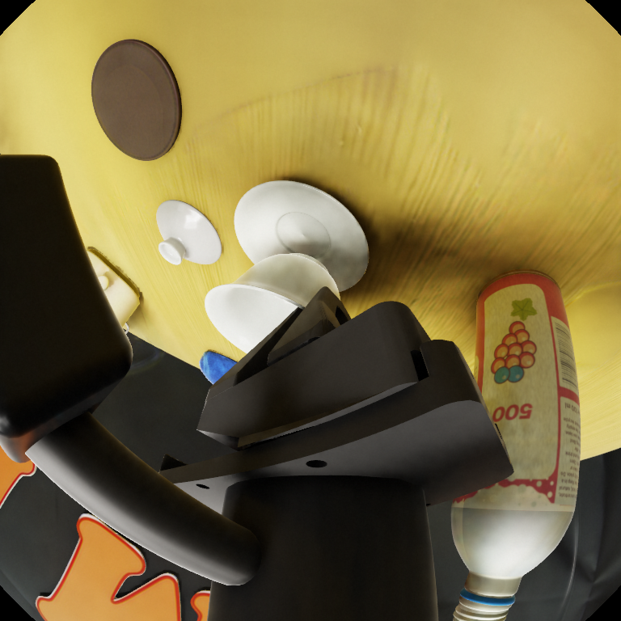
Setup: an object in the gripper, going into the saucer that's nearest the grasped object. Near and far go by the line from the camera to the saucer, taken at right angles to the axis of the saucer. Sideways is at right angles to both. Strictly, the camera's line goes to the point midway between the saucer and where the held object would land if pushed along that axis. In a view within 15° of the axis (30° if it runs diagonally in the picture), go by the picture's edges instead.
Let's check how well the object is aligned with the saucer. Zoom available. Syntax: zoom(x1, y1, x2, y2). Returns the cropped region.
zoom(230, 80, 510, 360)
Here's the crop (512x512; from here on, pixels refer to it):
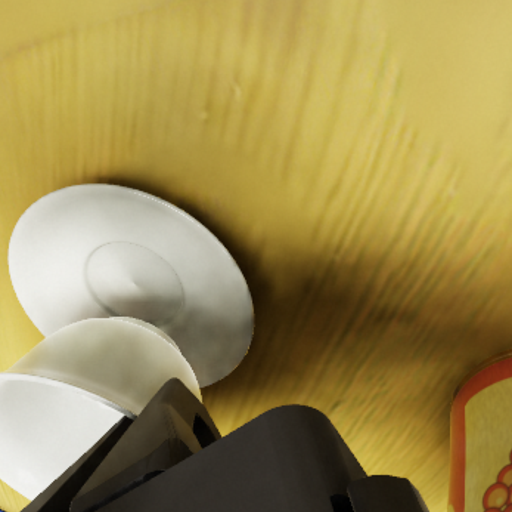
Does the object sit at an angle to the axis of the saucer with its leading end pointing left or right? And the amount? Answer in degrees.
Left, 1 degree
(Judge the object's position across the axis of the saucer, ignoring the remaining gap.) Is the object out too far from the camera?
Yes
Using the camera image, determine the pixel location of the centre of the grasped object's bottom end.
(136, 354)
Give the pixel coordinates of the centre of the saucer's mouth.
(122, 303)
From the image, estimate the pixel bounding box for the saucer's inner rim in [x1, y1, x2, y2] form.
[15, 195, 242, 387]
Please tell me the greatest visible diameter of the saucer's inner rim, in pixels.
244 px
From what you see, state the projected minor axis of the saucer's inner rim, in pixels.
169 px
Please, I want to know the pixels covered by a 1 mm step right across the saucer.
2.9
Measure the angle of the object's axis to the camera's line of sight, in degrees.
51 degrees
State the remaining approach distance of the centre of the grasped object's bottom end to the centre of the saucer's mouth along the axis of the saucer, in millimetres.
5.8 mm
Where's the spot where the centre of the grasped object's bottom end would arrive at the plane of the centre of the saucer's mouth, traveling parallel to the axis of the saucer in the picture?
(141, 343)
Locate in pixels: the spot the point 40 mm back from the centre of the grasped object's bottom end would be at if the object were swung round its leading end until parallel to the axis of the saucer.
(91, 441)
